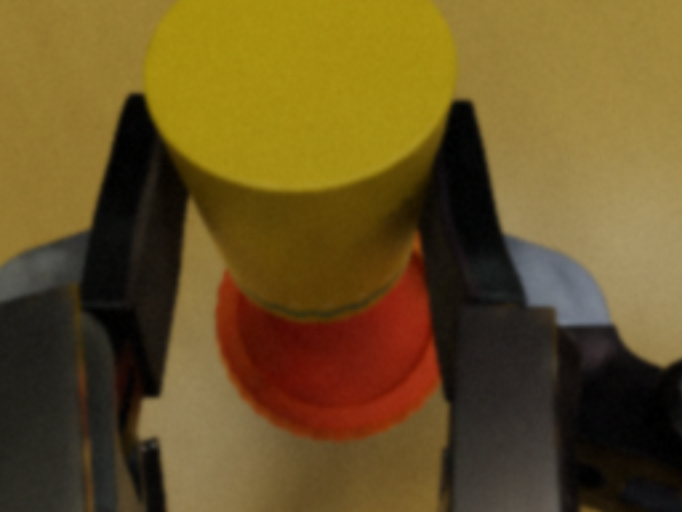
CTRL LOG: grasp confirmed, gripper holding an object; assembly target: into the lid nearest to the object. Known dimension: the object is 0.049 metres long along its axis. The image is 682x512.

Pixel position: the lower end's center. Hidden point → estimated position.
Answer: (318, 234)
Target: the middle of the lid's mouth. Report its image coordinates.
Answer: (336, 304)
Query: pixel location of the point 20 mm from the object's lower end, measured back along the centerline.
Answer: (312, 174)
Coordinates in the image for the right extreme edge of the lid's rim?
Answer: (434, 297)
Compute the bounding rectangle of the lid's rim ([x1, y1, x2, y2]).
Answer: [239, 214, 434, 405]
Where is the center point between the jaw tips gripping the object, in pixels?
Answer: (304, 137)
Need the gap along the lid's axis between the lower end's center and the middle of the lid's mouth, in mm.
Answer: 20
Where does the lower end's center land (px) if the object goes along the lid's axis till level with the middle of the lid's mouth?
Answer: (321, 272)
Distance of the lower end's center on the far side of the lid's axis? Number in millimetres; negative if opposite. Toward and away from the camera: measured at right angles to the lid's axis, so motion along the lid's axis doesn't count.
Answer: +7
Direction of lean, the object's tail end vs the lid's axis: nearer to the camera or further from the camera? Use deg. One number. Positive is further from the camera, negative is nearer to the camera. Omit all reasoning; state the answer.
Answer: +7
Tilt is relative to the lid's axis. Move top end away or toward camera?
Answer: toward
